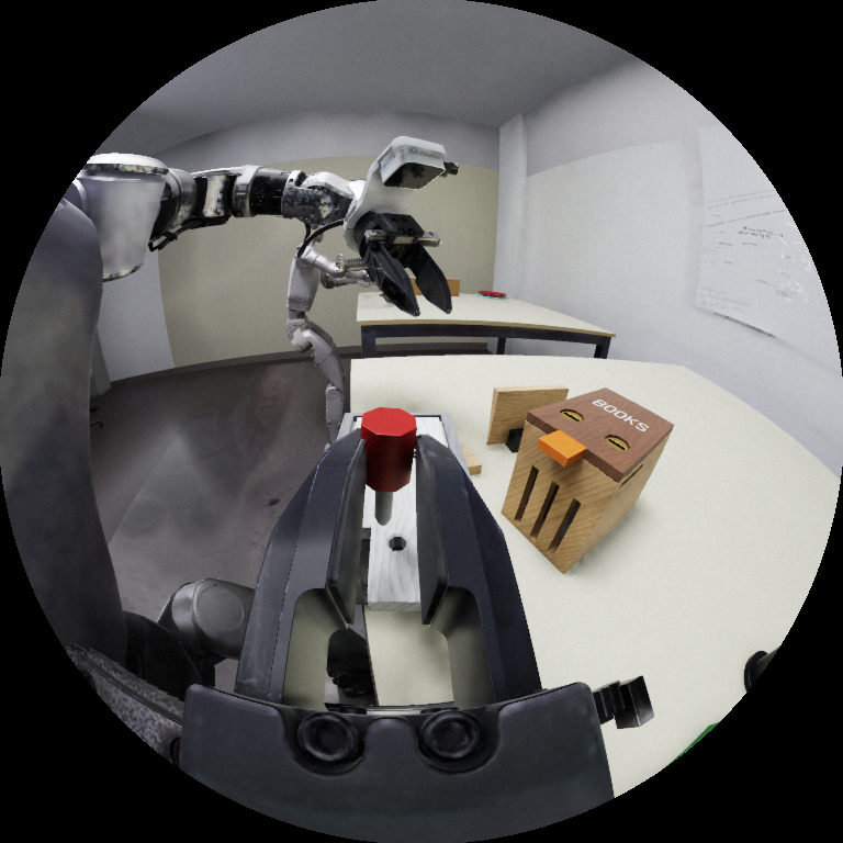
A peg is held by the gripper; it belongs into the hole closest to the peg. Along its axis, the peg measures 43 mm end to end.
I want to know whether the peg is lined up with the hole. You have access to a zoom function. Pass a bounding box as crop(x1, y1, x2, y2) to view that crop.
crop(310, 430, 460, 580)
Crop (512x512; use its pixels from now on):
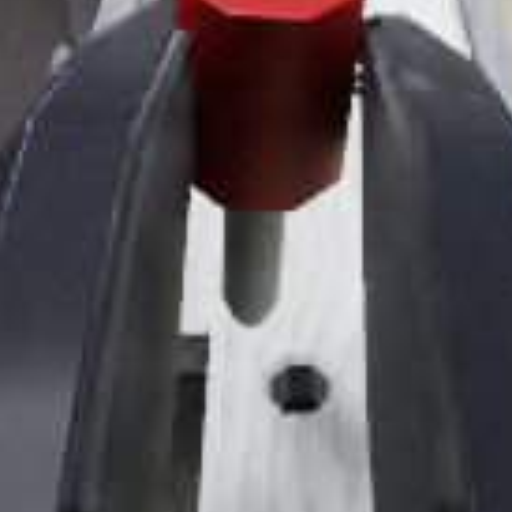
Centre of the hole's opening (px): (299, 384)
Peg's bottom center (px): (249, 317)
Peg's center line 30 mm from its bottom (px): (262, 94)
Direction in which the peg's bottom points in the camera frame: [-0.12, 0.86, 0.49]
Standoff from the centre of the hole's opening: 15.0 mm
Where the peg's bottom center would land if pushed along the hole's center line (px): (256, 399)
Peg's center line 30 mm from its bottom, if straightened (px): (232, 93)
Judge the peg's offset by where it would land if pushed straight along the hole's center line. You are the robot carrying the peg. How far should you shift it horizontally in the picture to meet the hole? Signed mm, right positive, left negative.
+5.2 mm
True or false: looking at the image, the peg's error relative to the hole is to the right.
False
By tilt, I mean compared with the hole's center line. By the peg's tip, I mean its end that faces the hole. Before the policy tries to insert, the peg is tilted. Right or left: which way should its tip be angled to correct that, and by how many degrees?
Right, 5 degrees
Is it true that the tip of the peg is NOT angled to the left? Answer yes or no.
no
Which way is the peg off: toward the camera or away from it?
Toward the camera, 1.9 mm.
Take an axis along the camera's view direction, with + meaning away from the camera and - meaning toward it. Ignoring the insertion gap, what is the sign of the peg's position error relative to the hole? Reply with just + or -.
-
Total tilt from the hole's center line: 5°
